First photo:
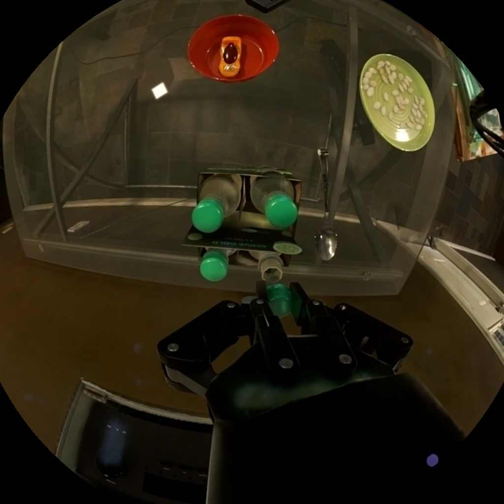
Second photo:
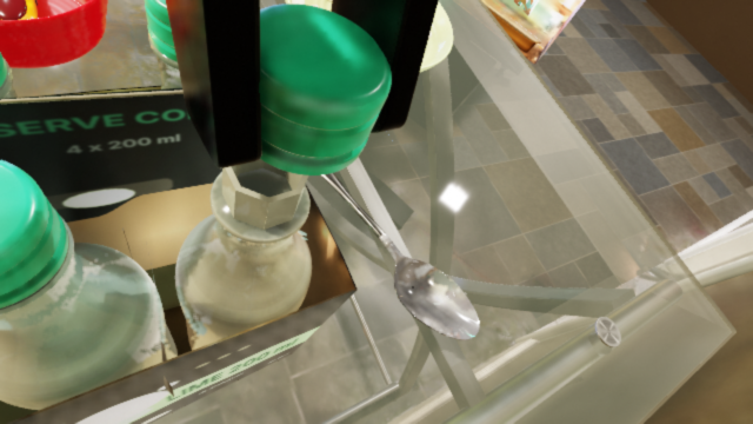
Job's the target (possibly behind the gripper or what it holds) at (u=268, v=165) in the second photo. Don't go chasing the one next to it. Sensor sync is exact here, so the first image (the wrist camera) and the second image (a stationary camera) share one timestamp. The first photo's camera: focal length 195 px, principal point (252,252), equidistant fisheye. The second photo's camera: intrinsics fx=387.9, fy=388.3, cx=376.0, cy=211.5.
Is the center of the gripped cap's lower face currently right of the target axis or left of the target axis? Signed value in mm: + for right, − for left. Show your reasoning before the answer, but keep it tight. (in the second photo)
Leading end at (302,123), target at (268,165)
Gap along the axis ≈ 20.9 mm
Pushed straight on, it lands at (286,183)
Its miss has a component of 21.4 px right
Scale that way ≈ 4.36 px/mm
Offset = 21.4 / 4.36 = 4.9 mm
So: +4.9
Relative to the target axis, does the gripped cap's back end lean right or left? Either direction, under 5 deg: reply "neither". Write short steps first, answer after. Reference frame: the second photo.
Leading end at (302,123)
10 mm back along its center line: (311,84)
If it were straight, that would be at (312,85)
The difference has a component of 1.2 px left
At about 5.97 px/mm, that's 1.2 / 5.97 = 0.2 mm
Its back end leans asin(0.2 / 10) = 1° that way, so its leading end points right
So: neither
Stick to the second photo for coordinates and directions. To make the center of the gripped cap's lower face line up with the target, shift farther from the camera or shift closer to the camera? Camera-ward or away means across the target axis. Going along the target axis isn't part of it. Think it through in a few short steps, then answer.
The second photo: leading end at (302,123), target at (268,165)
The first photo: leading end at (276,294), target at (272,275)
Let g be the gap along the axis, d the offset away from the second photo's camera, and s the offset to the right in the second photo
s ≈ 4.9 mm
In the second photo it looks 9.2 mm out along the axis: 0.59 g + 0.81 d - 0.03 s = 9.2
In the first photo it looks 17.6 mm out along the axis: 0.61 g - 0.54 d + 0.58 s = 17.6
Solving: g = 20.9 mm, d = -3.7 mm
So: farther
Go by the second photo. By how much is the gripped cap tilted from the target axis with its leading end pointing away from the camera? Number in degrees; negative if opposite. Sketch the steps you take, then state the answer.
Leading end at (302,123)
10 mm back along its center line: (311,84)
If it were straight, that would be at (312,85)
The difference has a component of 0.8 px farther from the camera
At about 3.99 px/mm, that's 0.8 / 3.99 = 0.2 mm
Its back end leans asin(0.2 / 10) = 1° that way, so its leading end points closer to the camera
So: -1
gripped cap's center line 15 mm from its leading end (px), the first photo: (278,306)
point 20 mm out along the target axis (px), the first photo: (274,289)
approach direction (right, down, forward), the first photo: [-0.02, -0.50, 0.86]
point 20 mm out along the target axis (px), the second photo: (279,106)
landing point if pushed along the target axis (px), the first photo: (273,280)
